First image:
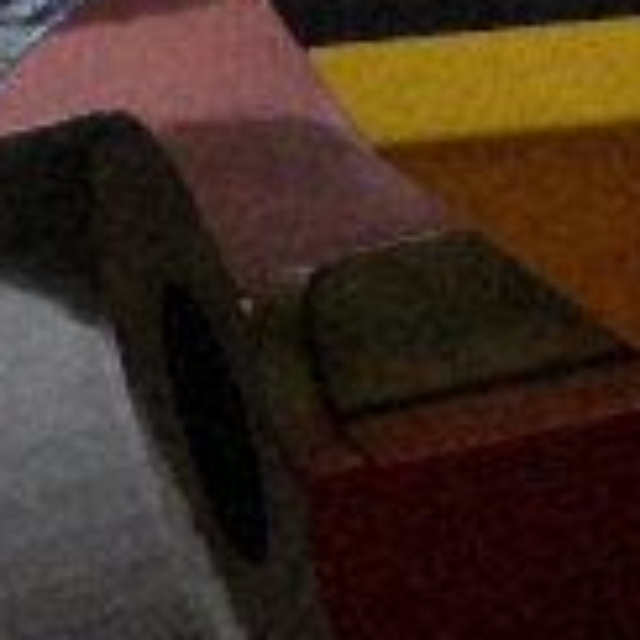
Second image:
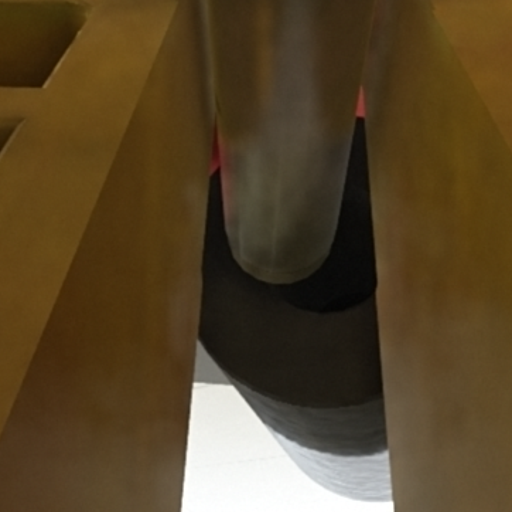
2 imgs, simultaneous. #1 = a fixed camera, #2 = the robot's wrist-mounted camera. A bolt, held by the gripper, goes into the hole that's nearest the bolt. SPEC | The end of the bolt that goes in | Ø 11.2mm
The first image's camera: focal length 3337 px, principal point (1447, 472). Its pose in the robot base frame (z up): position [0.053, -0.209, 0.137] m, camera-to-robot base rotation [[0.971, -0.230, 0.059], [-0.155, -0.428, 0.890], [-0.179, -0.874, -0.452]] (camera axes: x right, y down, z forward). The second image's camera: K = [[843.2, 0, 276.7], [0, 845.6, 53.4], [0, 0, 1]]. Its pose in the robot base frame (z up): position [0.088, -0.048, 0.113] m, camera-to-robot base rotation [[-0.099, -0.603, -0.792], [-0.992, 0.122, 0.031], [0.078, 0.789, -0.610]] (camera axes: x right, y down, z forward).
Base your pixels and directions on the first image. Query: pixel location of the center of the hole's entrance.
(216, 424)
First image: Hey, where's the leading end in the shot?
(290, 375)
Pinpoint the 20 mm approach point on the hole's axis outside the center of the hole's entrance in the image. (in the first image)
(607, 321)
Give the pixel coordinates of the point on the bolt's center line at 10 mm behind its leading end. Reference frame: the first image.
(475, 334)
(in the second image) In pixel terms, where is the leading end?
(280, 235)
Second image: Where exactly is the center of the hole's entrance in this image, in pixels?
(325, 243)
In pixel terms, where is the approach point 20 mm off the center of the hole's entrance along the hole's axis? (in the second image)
(295, 150)
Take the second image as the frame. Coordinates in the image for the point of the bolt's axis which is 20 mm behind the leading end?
(284, 139)
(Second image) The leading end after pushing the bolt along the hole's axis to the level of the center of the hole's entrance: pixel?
(285, 248)
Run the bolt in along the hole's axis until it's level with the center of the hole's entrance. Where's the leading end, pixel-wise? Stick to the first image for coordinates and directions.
(224, 392)
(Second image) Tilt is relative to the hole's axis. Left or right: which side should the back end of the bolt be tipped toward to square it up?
Left
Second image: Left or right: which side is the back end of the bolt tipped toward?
Right
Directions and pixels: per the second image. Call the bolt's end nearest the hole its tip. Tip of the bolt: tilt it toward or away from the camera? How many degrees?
Toward, 4.8°
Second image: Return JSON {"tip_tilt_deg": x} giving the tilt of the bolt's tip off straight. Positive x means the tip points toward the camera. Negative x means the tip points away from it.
{"tip_tilt_deg": -4.8}
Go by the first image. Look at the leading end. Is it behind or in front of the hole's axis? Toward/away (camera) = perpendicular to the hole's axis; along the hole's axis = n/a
behind
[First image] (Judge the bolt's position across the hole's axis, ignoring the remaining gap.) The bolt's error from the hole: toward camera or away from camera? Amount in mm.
Away from camera, 4.1 mm.
